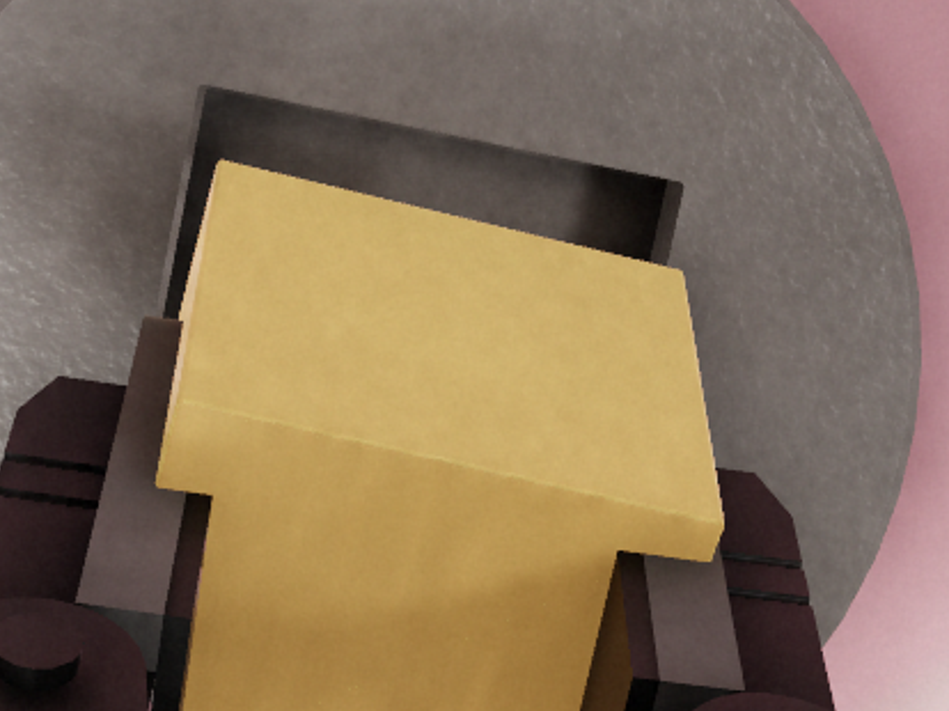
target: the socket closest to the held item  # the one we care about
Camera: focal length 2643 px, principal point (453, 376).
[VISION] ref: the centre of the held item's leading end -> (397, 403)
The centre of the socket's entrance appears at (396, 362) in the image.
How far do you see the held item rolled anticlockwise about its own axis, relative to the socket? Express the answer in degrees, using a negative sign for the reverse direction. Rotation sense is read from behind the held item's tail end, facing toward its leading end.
-3
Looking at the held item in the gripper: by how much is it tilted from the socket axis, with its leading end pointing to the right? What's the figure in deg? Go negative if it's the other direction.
+1
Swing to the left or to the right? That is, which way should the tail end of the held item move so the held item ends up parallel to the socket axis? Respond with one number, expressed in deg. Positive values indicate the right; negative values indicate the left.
+1
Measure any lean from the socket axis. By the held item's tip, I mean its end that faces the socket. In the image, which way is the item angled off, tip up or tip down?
Tip up
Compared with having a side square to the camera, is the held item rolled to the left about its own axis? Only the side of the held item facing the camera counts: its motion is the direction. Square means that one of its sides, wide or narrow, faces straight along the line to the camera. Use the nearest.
no
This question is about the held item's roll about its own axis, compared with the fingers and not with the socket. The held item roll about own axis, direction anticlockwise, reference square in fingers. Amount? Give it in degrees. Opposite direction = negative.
-6
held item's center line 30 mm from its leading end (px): (389, 643)
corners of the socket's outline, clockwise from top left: (199, 83), (685, 182), (586, 631), (112, 539)
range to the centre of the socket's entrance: 21.4 cm
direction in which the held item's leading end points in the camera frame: [0.00, -0.51, 0.86]
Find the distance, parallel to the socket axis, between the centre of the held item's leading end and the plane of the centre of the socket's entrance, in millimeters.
Can't tell exactly from nearly end-on: roughly 3 to 25 mm. A look from the side would settle it.
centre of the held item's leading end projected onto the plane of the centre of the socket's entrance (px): (395, 364)
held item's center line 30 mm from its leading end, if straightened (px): (399, 483)
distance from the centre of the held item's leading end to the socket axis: 0 mm
